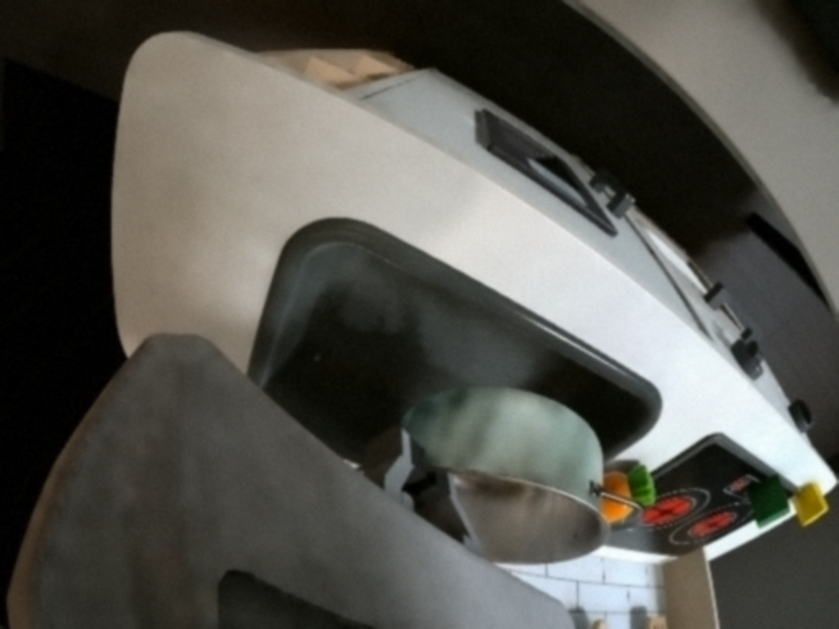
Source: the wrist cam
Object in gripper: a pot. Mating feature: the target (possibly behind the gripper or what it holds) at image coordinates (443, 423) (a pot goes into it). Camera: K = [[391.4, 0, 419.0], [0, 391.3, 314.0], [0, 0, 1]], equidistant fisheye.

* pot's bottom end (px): (500, 442)
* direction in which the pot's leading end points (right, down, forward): [0.28, -0.63, 0.73]
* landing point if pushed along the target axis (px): (500, 416)
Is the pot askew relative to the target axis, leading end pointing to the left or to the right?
right
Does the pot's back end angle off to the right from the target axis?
no
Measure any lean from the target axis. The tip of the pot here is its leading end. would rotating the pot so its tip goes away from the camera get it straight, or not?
yes
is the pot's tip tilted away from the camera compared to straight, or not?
no
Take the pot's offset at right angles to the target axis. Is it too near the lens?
Yes
